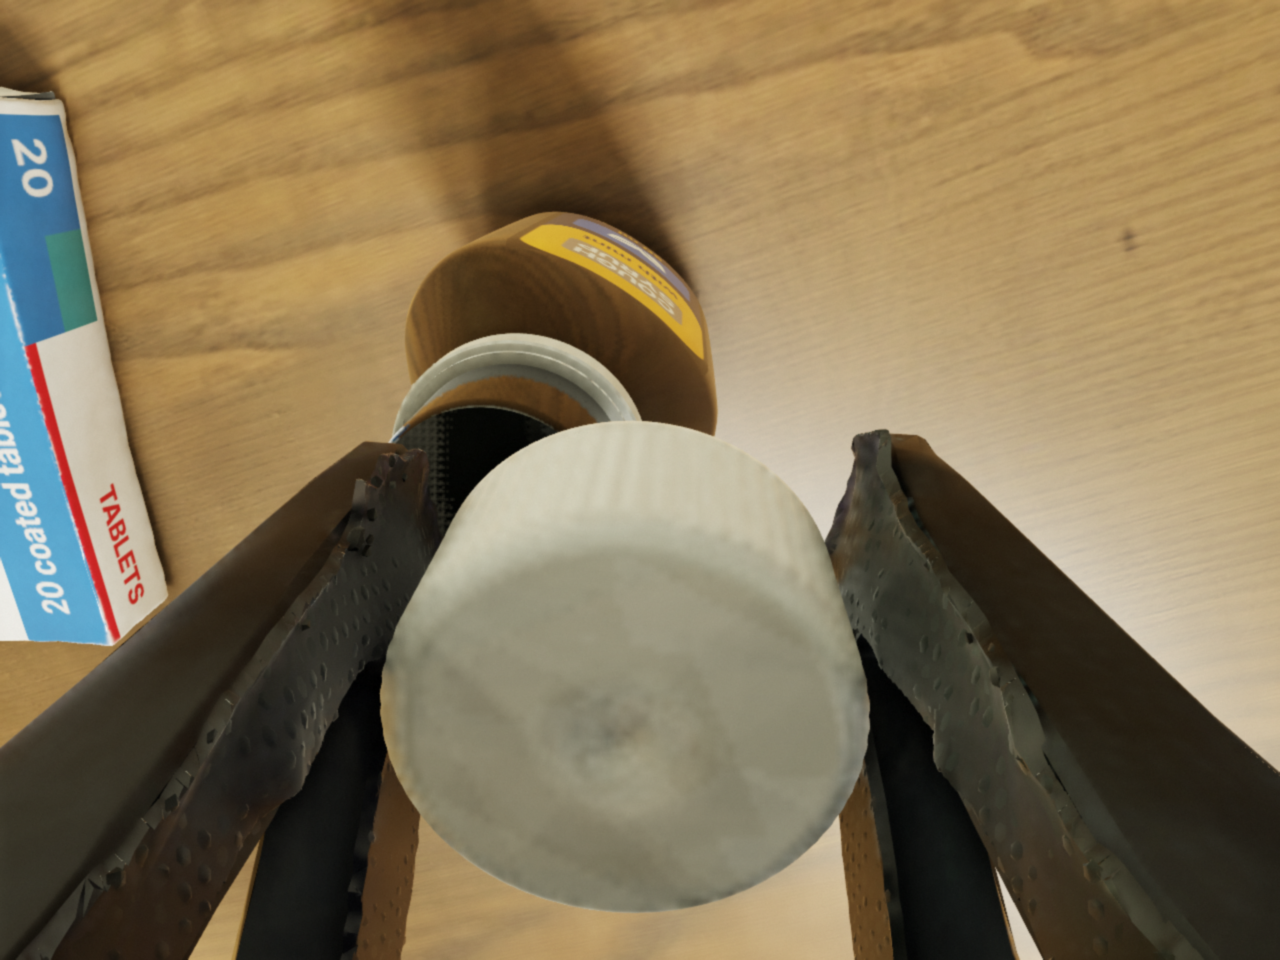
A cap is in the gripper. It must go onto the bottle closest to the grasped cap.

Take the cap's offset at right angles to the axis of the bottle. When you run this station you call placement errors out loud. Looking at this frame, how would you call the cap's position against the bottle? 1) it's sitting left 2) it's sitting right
2

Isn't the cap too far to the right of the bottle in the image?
Yes

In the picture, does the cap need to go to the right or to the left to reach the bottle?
It needs to go to the left.

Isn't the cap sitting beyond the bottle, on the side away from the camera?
No

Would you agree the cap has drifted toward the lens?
Yes
